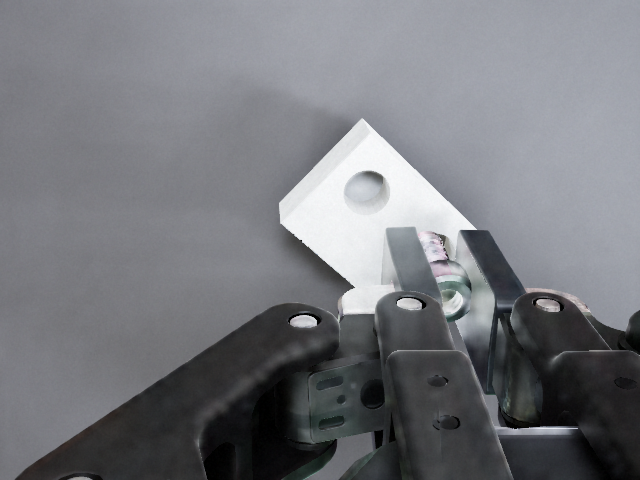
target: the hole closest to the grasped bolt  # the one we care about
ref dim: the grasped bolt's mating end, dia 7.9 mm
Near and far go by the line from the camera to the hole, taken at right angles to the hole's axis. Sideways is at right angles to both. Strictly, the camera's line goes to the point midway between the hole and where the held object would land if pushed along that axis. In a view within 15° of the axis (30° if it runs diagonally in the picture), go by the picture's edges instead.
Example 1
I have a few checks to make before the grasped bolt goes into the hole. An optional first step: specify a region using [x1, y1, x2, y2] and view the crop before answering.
[340, 150, 490, 300]
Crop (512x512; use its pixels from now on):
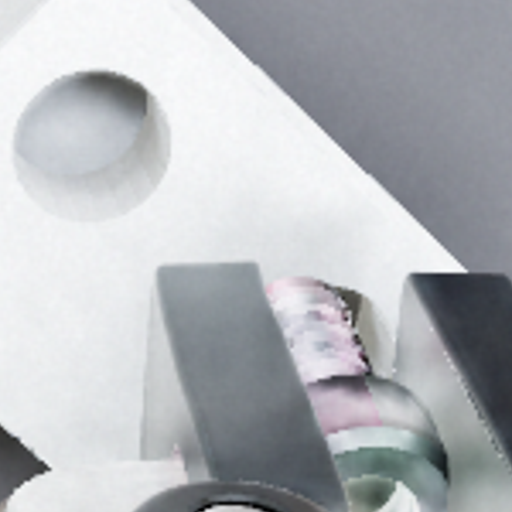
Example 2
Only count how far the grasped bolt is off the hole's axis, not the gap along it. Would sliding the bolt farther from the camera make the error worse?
No
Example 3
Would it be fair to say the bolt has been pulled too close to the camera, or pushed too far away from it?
pulled
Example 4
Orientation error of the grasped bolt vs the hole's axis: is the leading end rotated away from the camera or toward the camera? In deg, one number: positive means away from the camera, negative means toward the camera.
-7
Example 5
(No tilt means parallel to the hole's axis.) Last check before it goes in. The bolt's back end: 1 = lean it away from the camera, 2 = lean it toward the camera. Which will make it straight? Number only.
2
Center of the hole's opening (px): (319, 357)
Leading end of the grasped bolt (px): (293, 324)
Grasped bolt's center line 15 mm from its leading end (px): (336, 443)
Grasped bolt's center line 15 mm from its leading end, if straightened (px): (342, 411)
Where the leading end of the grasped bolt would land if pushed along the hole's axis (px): (277, 296)
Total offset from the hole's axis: 6.1 mm
